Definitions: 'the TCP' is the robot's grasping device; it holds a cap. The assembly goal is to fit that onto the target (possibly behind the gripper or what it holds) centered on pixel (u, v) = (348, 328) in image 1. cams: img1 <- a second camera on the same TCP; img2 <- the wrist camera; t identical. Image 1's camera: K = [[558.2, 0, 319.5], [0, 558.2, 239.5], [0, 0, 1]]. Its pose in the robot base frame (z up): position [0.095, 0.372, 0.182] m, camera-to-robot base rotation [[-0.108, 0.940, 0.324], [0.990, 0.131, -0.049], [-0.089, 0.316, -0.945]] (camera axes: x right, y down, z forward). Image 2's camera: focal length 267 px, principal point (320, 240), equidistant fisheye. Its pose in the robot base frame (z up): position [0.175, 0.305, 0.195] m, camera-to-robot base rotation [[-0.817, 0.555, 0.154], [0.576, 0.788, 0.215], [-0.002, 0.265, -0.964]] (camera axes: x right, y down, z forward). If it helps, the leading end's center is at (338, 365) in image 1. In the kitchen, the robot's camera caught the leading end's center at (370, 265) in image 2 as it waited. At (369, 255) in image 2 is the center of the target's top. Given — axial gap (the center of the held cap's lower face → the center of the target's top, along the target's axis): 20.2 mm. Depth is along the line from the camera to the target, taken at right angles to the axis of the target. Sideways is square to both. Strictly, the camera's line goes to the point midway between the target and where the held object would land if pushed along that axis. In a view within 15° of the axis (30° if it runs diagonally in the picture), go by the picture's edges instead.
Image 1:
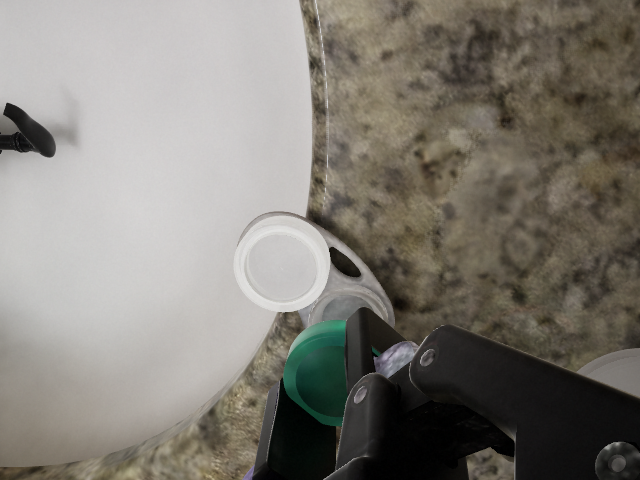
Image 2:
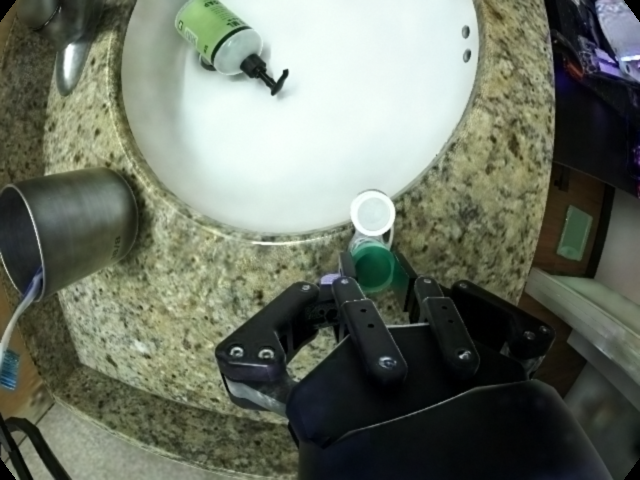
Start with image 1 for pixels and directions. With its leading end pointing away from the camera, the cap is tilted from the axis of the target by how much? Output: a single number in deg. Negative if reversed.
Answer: 0

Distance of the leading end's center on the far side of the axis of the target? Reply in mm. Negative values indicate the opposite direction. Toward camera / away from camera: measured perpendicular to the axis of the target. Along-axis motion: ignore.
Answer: 2.0
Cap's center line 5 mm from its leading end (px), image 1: (337, 374)
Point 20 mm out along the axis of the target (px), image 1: (345, 360)
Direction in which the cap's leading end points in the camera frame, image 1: [0.09, -0.32, 0.94]
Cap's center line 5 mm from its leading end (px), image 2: (371, 268)
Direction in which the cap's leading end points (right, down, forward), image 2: [0.01, -0.26, 0.96]
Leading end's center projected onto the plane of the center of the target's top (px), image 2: (365, 255)
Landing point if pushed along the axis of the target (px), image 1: (341, 333)

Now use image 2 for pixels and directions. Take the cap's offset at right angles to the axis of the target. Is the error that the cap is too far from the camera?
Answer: No

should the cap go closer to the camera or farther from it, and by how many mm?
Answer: farther from the camera, 1.6 mm
